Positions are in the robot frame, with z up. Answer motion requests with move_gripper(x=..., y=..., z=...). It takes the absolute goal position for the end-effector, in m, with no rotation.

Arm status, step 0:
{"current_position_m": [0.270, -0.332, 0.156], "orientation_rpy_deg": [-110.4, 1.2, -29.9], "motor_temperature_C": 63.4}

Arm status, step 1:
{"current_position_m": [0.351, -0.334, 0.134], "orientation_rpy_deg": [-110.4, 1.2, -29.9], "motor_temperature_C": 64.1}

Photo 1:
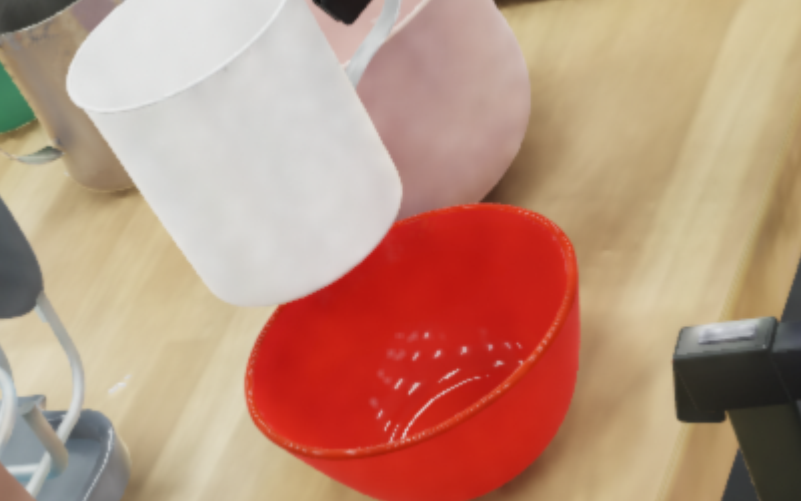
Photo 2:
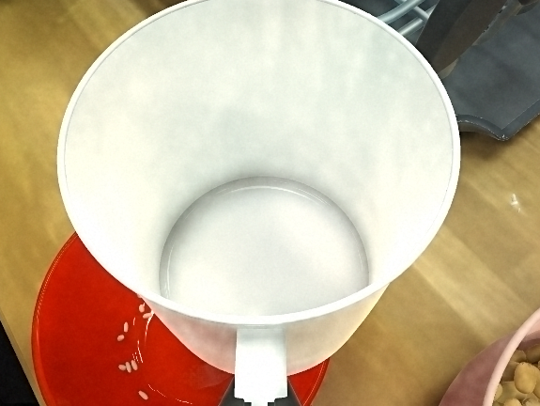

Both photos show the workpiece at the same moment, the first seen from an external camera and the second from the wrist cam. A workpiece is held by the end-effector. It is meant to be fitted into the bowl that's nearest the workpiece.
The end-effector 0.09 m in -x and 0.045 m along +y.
move_gripper(x=0.261, y=-0.289, z=0.134)
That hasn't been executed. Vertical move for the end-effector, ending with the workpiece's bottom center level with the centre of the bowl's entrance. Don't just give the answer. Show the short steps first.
Now at [0.351, -0.334, 0.134]
Move by [0.000, 0.000, -0.027]
x: 0.351 + 0.000 = 0.351
y: -0.334 + 0.000 = -0.334
z: 0.134 - 0.027 = 0.107
Answer: move_gripper(x=0.351, y=-0.334, z=0.107)
